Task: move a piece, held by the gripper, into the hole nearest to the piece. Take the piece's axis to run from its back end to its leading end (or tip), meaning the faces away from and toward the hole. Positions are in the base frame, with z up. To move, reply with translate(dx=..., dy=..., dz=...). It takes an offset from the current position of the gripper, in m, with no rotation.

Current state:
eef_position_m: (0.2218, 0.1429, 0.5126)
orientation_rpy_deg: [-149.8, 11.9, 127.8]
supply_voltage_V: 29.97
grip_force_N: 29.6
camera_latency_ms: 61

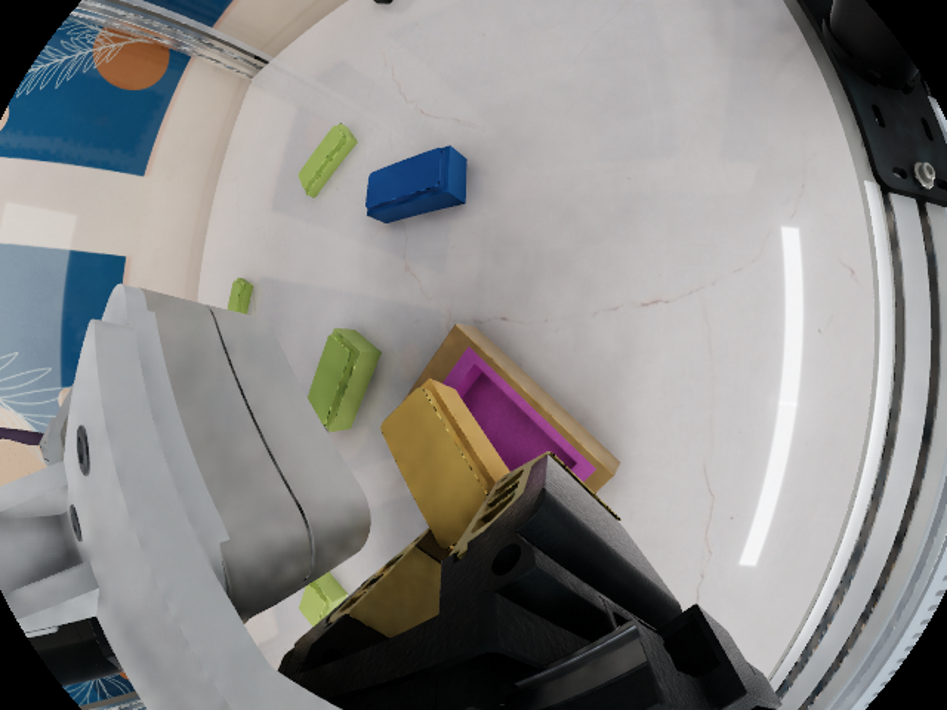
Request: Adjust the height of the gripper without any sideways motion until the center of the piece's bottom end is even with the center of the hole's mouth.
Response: translate(dx=0.0000, dy=0.0000, dz=-0.0263)

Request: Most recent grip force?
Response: 29.6 N
